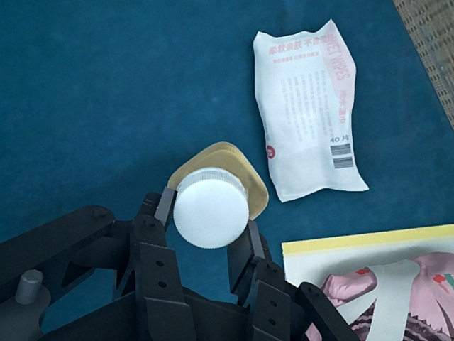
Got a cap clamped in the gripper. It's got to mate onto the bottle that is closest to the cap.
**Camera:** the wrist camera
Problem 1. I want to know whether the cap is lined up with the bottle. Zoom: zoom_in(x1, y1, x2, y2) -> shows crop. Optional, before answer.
zoom_in(150, 120, 300, 270)
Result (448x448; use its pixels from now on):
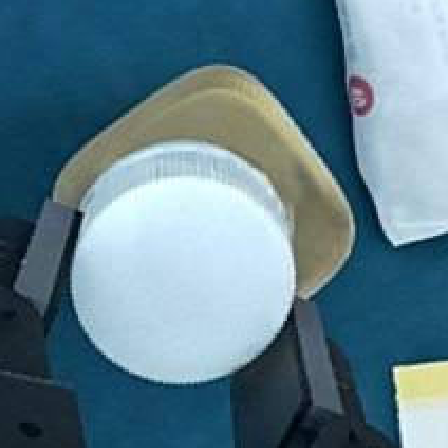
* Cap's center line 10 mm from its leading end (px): [182, 265]
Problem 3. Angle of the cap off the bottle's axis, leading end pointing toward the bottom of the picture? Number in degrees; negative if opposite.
-16
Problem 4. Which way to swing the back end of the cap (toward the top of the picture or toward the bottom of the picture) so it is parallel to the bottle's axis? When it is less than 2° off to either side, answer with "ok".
Up
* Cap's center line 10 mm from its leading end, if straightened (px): [181, 250]
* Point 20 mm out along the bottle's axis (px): [213, 241]
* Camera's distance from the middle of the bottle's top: 19.6 cm
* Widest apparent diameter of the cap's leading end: 215 px
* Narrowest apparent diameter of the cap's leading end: 200 px
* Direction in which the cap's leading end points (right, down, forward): [-0.06, -0.28, 0.96]
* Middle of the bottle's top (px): [210, 231]
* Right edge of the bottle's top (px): [295, 230]
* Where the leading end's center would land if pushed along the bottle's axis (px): [181, 238]
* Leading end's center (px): [181, 244]
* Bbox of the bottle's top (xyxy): [124, 145, 294, 316]
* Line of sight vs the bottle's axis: 5°
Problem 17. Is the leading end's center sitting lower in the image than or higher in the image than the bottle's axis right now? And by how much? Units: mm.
1 mm lower
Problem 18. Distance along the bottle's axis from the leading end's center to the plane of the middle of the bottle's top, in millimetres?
Hard to tell from nearly end-on: probably 4 to 24 mm. A side view would help.
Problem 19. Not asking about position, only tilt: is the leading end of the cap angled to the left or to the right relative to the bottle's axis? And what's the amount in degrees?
1° left
